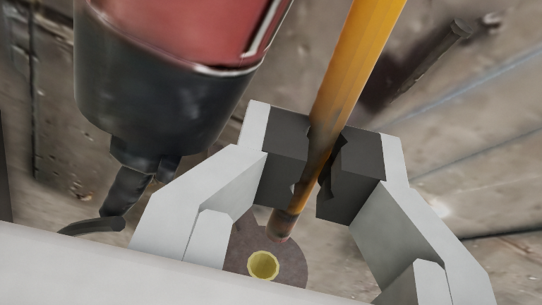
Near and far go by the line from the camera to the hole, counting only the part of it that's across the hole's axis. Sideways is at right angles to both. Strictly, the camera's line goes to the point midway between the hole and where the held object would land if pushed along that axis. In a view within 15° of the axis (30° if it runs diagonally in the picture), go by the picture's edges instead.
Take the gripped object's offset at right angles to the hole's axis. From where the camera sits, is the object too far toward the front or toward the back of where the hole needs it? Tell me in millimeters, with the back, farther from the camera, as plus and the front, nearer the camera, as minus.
-4 mm

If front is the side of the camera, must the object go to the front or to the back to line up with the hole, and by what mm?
To the back, 4 mm.

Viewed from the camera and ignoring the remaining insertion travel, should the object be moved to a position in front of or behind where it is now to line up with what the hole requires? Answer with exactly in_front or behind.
behind
